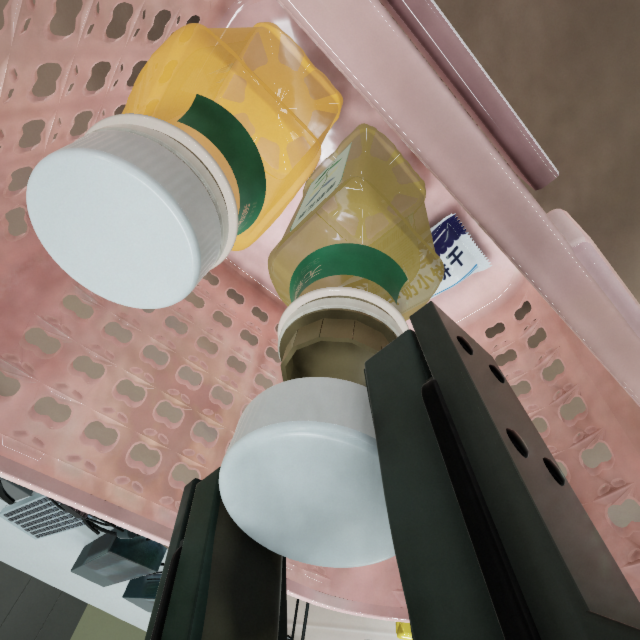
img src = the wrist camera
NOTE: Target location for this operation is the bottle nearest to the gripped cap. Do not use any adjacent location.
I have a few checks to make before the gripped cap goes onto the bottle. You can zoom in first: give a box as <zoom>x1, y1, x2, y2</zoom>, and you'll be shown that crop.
<zoom>170, 230, 520, 580</zoom>
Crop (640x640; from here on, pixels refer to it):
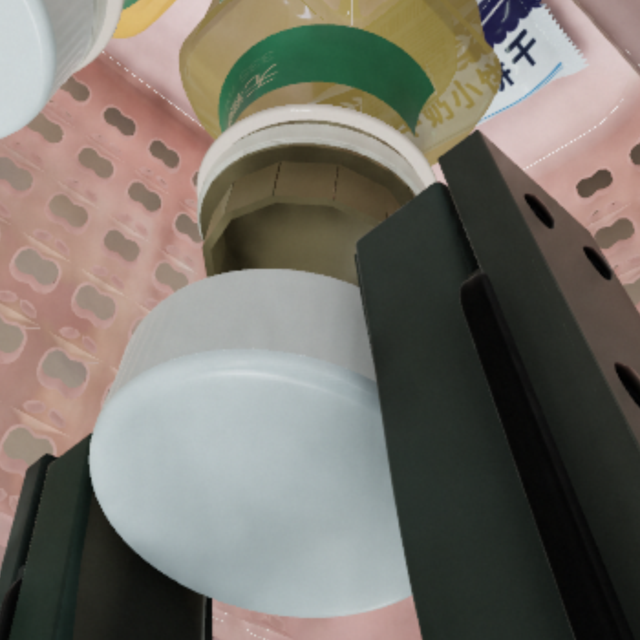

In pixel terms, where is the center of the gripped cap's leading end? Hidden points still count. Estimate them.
[287, 406]

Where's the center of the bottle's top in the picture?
[306, 275]

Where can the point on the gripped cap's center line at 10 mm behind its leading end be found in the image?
[274, 482]

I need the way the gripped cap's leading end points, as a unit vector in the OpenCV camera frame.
[0.15, -0.45, 0.88]

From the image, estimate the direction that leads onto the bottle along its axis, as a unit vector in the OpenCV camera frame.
[0.14, -0.63, 0.76]

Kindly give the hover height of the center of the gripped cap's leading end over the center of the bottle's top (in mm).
27.9 mm

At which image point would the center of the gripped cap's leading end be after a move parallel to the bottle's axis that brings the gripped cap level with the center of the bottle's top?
[311, 232]

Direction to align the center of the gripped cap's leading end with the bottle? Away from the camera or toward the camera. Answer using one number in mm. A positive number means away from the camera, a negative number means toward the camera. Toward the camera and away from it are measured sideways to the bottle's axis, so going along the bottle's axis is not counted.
9.5

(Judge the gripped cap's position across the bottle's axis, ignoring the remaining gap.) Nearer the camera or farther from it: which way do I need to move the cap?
Farther from it.

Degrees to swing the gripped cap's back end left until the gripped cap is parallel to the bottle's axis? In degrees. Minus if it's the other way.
-1

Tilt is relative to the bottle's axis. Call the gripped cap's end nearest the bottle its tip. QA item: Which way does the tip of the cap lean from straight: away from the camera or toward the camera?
The tip leans 12° away from the camera.

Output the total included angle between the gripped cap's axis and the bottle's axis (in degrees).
12°
